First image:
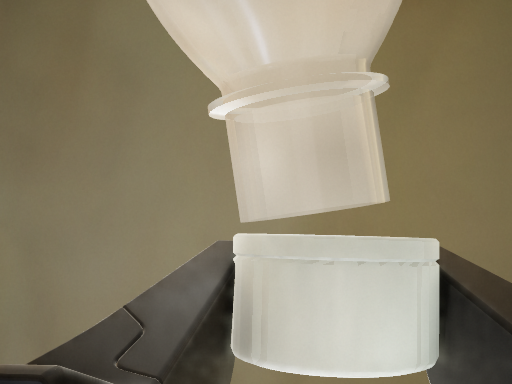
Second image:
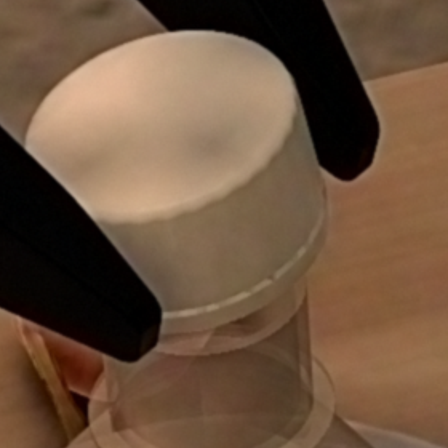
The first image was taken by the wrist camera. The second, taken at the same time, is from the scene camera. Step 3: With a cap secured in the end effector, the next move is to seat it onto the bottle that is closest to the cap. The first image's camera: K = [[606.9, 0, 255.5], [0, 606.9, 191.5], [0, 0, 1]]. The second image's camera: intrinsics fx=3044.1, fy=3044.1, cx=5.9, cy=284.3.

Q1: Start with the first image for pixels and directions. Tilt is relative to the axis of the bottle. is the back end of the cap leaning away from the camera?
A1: no

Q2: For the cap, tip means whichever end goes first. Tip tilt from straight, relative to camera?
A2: 4.3° away from the camera.

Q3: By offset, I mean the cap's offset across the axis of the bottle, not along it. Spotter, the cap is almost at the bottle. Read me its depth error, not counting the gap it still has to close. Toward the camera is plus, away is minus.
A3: +2.6 mm

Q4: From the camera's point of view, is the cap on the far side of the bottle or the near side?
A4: The near side

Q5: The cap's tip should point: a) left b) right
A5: a

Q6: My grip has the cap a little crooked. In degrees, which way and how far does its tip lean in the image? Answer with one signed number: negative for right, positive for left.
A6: -9.3°

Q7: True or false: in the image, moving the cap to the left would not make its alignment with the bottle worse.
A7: True

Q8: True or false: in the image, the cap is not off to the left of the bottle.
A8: True
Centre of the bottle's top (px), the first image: (314,211)
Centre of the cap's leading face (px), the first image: (334,236)
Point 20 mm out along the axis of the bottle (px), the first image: (332,331)
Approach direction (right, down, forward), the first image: [-0.14, -0.99, 0.02]
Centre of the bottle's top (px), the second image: (200,286)
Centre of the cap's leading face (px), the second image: (196,238)
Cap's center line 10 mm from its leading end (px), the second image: (175,175)
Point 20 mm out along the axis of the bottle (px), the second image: (187,149)
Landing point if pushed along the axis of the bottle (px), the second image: (199,266)
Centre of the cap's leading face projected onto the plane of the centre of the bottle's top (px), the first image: (330,209)

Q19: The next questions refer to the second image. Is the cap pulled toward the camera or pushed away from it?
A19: pushed
